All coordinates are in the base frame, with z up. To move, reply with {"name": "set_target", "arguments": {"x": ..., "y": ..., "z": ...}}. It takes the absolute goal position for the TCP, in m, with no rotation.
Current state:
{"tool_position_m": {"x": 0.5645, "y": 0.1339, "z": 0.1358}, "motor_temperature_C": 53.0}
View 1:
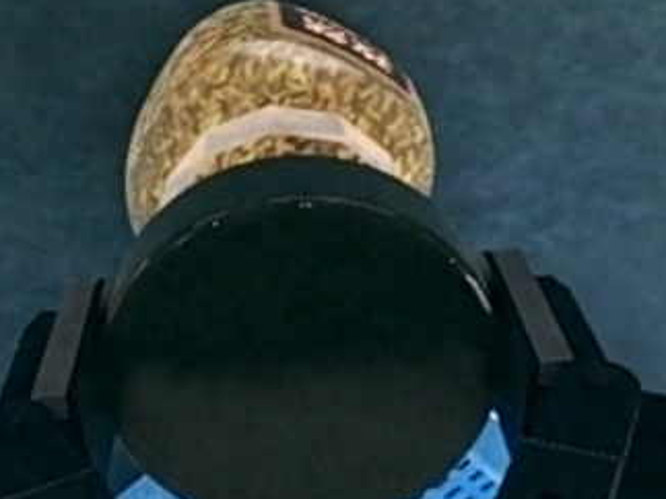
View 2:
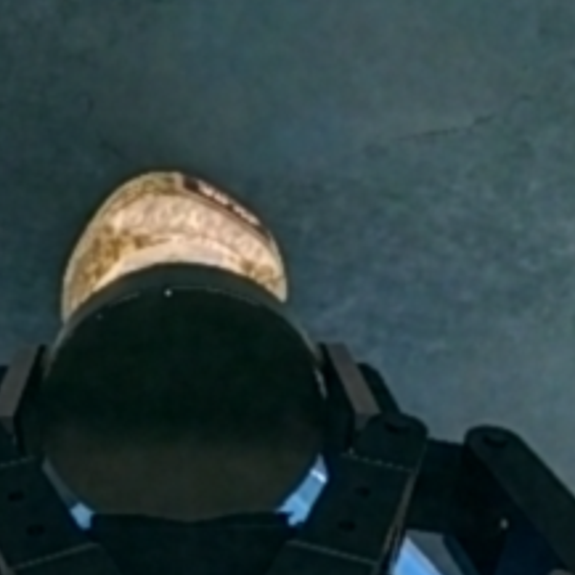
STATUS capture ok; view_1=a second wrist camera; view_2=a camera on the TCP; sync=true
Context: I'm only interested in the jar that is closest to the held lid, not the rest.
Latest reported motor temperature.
53.0 C
